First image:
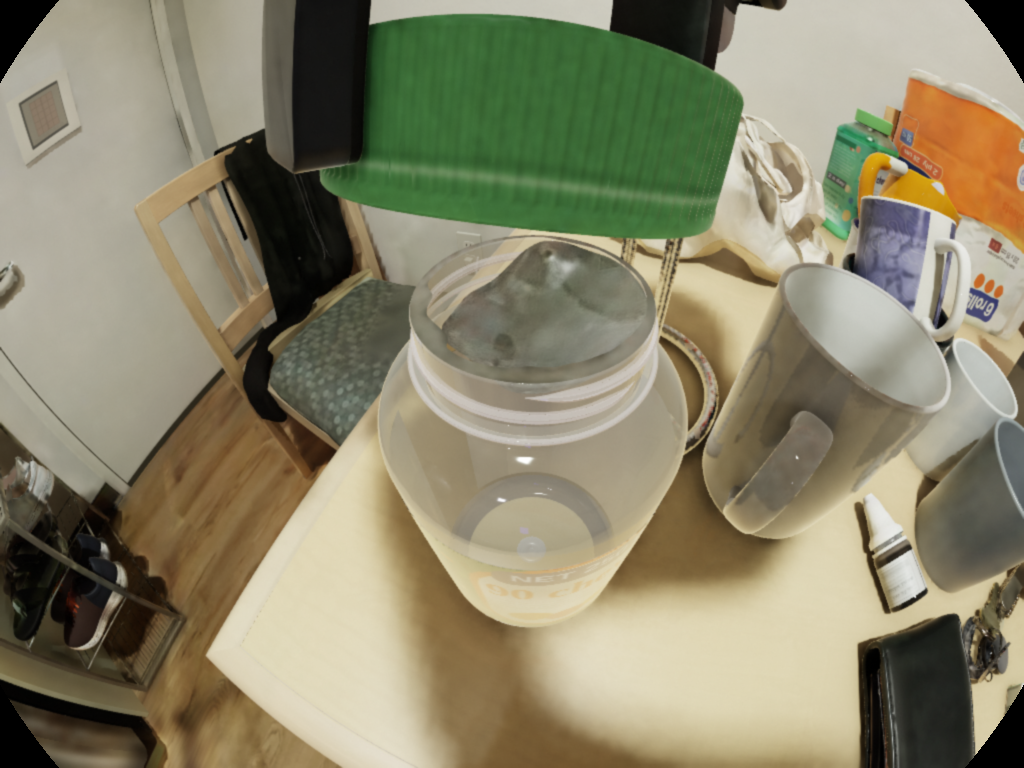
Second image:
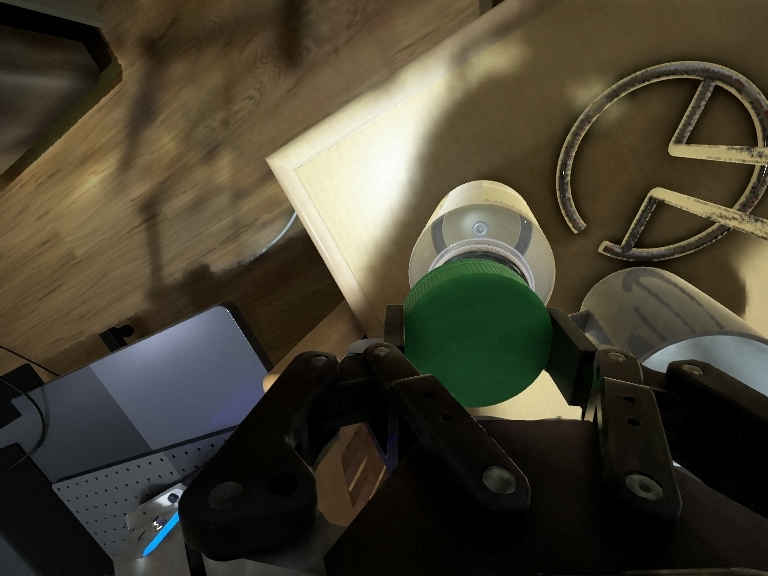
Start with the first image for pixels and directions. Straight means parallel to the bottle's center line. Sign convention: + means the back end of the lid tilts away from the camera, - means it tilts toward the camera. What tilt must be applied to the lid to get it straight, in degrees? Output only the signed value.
-9
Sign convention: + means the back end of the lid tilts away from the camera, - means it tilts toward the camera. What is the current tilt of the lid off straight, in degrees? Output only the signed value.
+9
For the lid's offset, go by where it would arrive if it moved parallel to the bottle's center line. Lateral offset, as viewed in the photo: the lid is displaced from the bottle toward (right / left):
Left
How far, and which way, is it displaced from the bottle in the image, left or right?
1.8 mm left
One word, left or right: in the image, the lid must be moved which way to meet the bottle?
right
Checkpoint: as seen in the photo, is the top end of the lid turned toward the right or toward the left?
right
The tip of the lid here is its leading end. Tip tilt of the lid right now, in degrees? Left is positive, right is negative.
+8°
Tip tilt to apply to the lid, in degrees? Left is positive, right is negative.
-8°
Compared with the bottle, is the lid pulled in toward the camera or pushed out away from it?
Pulled in
